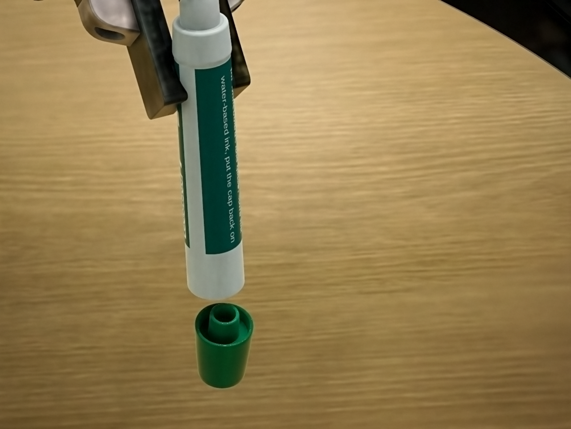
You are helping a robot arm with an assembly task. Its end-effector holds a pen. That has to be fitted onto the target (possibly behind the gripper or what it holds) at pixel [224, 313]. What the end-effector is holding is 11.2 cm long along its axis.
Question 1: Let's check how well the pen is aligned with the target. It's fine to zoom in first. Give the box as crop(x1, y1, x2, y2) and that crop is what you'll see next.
crop(140, 190, 300, 350)
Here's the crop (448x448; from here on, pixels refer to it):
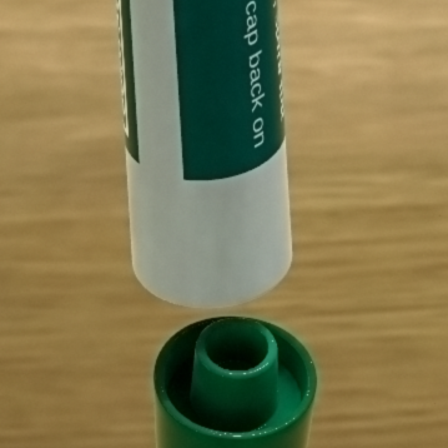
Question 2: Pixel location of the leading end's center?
[212, 262]
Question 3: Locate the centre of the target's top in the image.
[236, 346]
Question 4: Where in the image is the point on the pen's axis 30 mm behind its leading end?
[199, 43]
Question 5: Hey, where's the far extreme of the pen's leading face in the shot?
[216, 215]
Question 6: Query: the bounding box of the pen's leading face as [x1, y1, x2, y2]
[133, 215, 291, 310]
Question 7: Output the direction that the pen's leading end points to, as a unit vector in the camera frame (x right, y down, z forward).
[0.02, 0.83, 0.56]
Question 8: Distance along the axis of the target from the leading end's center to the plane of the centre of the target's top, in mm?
4 mm
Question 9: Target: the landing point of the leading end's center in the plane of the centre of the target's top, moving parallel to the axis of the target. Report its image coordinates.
[211, 287]
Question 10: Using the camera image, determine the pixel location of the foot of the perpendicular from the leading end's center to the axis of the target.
[237, 320]
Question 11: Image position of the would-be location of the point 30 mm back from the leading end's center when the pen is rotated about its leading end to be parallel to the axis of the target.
[220, 75]
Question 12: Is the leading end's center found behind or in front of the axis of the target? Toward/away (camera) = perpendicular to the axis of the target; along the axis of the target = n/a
Behind
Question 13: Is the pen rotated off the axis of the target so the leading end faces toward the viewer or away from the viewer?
Toward
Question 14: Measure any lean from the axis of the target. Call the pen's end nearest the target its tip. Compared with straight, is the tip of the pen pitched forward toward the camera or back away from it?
The tip is pitched forward toward the camera.
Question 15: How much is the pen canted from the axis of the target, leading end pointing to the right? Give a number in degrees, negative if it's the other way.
5
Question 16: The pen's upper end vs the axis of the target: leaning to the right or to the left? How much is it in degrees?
Left, 5 degrees
